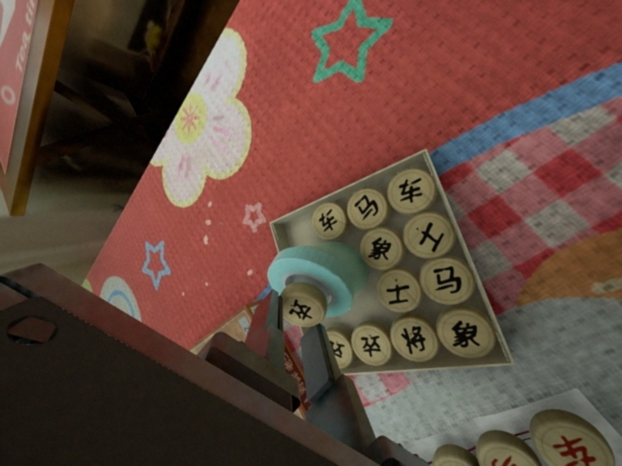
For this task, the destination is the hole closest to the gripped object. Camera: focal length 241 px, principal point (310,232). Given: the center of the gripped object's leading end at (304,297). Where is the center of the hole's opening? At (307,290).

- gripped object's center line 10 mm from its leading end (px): (301,310)
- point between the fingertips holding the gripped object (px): (291,318)
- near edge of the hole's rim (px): (313,277)
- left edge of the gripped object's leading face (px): (283,289)
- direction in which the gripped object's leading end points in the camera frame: [0.17, -0.50, 0.85]
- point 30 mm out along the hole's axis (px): (288,336)
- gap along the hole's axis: 5 mm
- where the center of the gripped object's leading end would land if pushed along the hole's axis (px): (307,290)
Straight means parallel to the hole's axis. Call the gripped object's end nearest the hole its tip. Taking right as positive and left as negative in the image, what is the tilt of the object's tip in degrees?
-6°
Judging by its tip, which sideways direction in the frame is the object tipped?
Left
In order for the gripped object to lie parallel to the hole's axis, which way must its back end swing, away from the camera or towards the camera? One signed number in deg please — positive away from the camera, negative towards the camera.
14
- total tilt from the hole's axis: 16°
